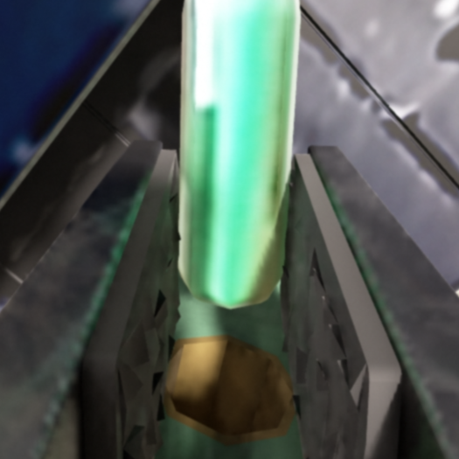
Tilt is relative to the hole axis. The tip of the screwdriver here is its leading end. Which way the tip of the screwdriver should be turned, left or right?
It should be turned to the left.

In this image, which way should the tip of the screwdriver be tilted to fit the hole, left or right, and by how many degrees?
Left, 9.5 degrees

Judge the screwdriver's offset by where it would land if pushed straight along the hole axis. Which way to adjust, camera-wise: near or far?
Near.

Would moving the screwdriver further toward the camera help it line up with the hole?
Yes

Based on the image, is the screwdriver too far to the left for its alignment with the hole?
Yes

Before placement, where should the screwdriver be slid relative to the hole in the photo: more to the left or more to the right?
It should be slid more to the right.
